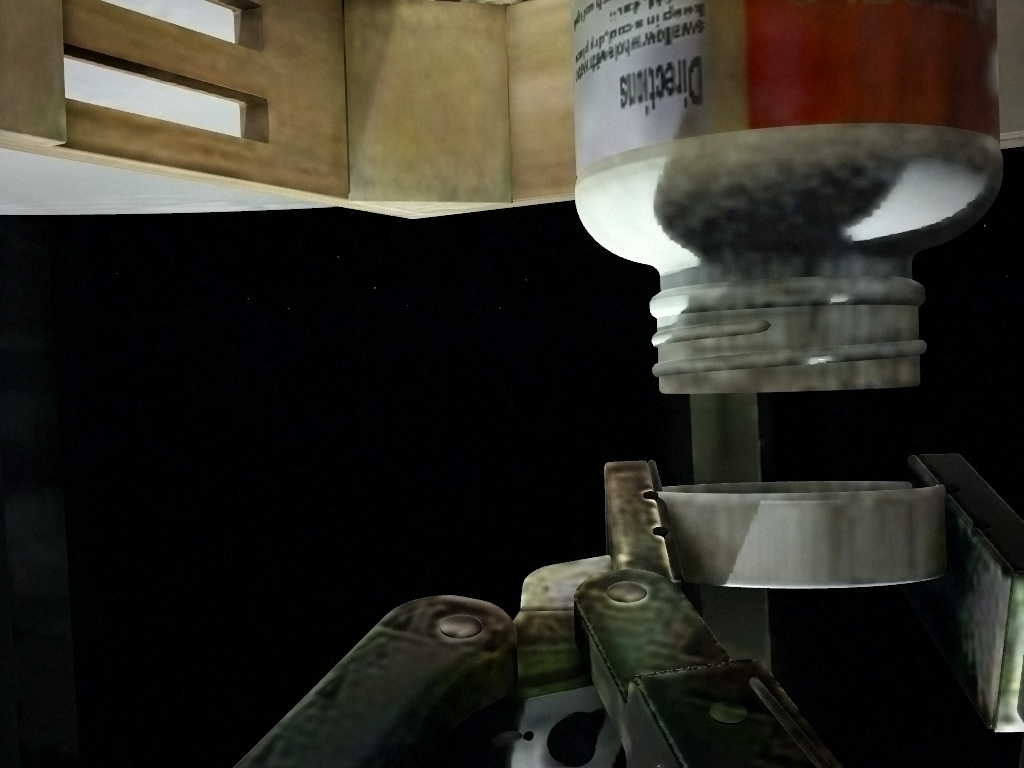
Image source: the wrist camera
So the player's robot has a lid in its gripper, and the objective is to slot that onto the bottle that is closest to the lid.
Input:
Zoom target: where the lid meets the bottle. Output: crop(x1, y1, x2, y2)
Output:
crop(534, 190, 1024, 680)
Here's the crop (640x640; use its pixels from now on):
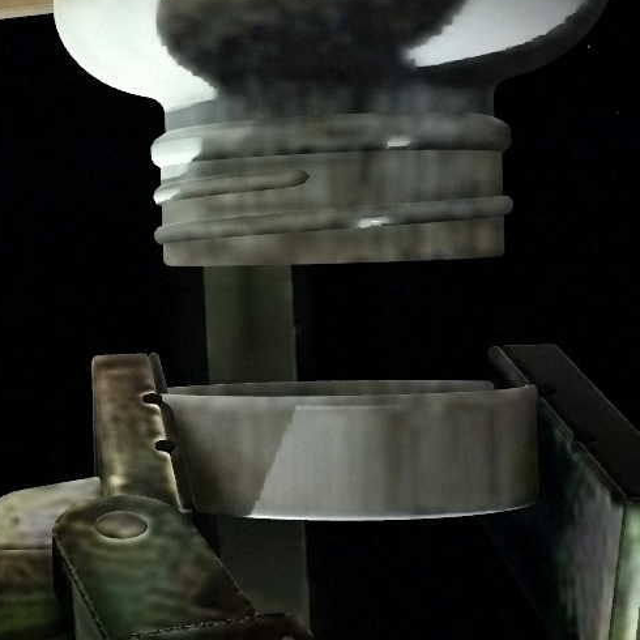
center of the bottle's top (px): x=330, y=260
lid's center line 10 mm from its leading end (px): x=339, y=483
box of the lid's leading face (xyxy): [145, 379, 536, 397]
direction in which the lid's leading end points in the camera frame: [-0.03, -1.00, 0.05]
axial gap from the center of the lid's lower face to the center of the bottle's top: 13 mm
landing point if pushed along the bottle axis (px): x=331, y=260
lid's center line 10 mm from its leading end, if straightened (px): x=338, y=482
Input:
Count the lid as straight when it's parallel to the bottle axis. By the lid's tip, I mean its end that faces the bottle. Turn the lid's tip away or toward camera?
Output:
toward
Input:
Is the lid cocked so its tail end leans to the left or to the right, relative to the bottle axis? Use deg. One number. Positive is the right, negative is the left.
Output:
0
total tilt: 3 degrees
